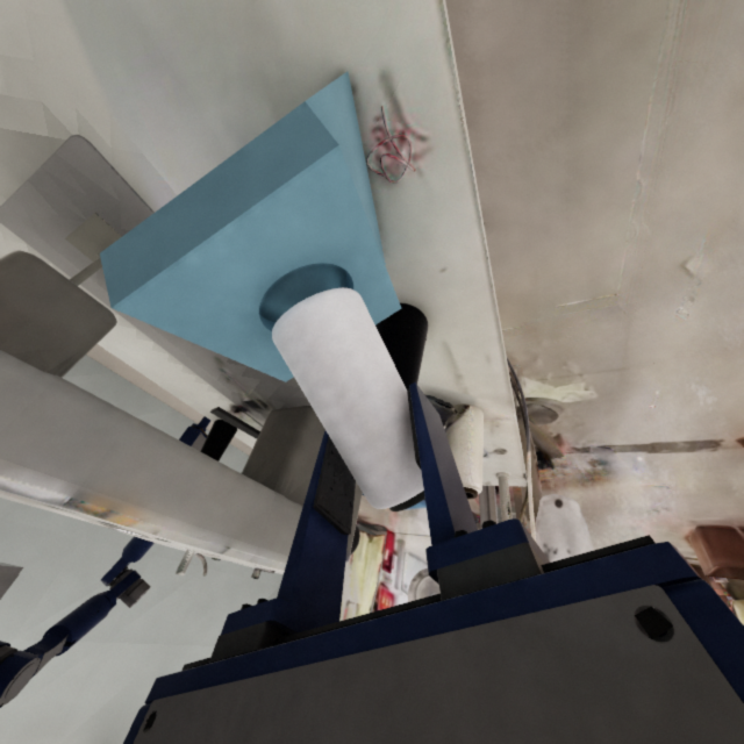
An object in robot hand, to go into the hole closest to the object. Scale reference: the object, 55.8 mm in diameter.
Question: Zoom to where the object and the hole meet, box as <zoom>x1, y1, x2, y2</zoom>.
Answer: <zoom>140, 170, 480, 510</zoom>
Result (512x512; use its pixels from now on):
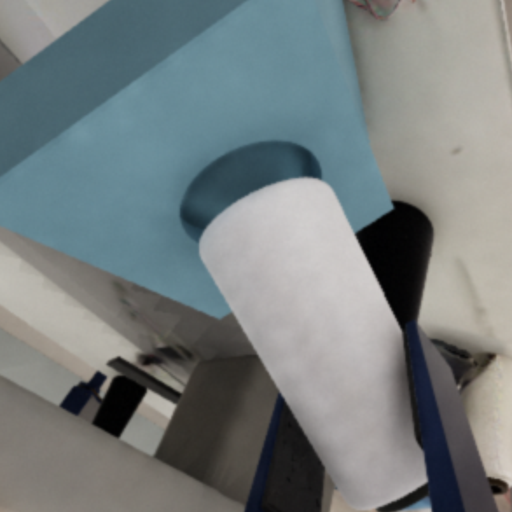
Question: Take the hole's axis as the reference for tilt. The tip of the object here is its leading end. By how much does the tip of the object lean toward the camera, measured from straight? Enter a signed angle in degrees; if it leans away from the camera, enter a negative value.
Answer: 13°
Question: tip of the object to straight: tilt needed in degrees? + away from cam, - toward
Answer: +13°
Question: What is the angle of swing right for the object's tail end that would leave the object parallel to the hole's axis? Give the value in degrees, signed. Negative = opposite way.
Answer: 0
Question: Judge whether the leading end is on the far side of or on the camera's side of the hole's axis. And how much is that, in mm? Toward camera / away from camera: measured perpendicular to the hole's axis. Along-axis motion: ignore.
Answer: Far side, 0.2 mm
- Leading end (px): (264, 217)
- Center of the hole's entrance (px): (255, 201)
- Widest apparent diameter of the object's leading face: 140 px
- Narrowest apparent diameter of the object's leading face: 54 px
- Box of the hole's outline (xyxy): [179, 140, 321, 249]
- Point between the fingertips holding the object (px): (362, 382)
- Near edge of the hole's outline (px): (228, 151)
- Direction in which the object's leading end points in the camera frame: [-0.48, -0.87, 0.13]
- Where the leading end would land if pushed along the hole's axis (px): (255, 201)
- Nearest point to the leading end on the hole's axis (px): (263, 217)
